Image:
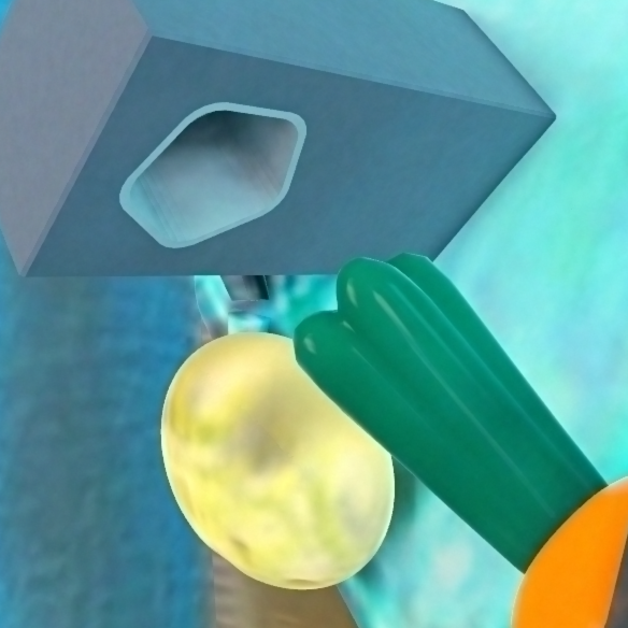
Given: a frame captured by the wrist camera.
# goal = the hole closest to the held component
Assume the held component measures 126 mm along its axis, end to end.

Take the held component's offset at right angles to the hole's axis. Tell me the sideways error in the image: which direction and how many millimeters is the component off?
Right, 5 mm
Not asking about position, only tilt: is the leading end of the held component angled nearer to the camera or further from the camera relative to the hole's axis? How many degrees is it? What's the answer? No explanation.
2° further
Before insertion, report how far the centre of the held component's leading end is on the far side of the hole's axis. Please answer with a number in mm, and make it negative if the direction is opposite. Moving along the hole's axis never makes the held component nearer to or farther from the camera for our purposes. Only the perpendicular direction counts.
-3
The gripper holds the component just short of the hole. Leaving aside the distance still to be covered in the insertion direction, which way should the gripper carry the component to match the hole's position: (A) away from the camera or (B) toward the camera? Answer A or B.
A
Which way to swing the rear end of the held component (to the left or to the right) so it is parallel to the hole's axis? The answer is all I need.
left
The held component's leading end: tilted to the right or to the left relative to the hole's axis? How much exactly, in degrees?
12° left
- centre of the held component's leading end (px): x=346, y=300
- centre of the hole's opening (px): x=218, y=177
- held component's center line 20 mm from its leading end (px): x=482, y=437
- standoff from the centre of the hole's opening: 24 mm
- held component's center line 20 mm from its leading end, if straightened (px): x=449, y=466
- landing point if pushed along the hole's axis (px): x=249, y=143
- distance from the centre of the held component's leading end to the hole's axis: 6 mm
